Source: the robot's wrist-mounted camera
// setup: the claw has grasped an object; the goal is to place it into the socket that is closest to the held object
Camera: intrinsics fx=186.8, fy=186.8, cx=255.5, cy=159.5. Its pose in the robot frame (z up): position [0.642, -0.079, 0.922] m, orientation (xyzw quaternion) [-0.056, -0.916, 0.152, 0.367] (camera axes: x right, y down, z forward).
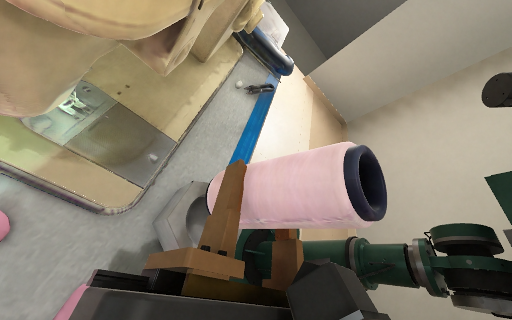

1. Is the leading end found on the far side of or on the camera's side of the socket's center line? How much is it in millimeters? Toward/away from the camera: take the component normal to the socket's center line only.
far side, 4.7 mm

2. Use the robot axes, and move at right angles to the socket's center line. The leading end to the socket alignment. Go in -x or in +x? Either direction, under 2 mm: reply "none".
+x

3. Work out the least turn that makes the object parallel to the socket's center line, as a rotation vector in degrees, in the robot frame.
[6, -3, 0]

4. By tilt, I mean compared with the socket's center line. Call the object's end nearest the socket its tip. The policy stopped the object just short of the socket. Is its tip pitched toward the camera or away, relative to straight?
Its tip is pitched away from the camera.

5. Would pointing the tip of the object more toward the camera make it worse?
No

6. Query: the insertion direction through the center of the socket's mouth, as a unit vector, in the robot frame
[0.00, 0.00, -1.00]

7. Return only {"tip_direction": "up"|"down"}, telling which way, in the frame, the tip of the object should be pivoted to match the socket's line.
{"tip_direction": "down"}

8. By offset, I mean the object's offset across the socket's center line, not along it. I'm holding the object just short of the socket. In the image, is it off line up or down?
up

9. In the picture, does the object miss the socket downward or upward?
It misses upward in the picture.

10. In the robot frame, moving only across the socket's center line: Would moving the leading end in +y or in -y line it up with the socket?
+y

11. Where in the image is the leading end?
(229, 198)

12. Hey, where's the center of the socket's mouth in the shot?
(212, 219)

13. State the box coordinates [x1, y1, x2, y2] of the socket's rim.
[185, 193, 234, 249]

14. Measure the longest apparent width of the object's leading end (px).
55 px

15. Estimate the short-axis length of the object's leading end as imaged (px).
46 px

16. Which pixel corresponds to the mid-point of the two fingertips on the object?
(263, 182)

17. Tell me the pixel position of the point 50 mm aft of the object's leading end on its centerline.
(268, 193)

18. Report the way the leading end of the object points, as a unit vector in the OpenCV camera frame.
[-0.63, 0.21, 0.74]

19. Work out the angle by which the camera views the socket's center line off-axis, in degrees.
29°

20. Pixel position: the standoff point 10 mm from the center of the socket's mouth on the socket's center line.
(217, 218)

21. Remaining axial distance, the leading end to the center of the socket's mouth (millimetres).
29.4 mm

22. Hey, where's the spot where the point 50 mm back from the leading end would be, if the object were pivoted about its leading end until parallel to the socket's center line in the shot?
(270, 185)

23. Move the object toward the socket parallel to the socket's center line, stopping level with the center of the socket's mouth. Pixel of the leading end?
(213, 203)

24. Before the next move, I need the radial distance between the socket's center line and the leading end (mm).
15.4 mm
